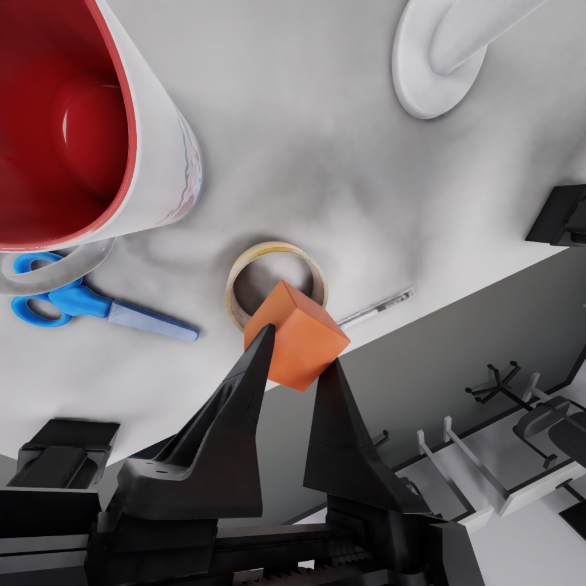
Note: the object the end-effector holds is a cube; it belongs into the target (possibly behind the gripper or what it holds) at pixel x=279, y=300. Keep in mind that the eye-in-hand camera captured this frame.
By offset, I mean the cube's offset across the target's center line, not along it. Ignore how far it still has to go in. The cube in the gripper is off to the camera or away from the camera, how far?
Away from the camera, 16.1 mm.
